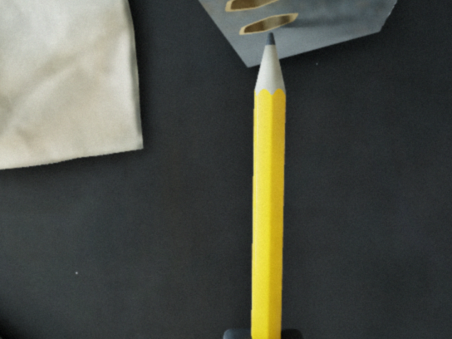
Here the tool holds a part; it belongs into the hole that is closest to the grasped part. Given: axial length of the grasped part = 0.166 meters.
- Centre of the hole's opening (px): [268, 24]
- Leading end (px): [270, 32]
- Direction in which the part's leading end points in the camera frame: [-0.02, -0.99, -0.15]
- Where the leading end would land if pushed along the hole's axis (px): [268, 23]
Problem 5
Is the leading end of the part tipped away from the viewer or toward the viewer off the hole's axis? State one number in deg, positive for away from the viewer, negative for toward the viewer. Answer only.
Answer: -3
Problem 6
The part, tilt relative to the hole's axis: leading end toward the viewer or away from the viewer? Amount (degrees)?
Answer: 3° toward
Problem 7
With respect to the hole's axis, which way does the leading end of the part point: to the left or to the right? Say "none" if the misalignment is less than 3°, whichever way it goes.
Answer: Right
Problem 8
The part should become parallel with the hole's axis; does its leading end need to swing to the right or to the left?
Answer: Left
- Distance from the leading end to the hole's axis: 0 mm
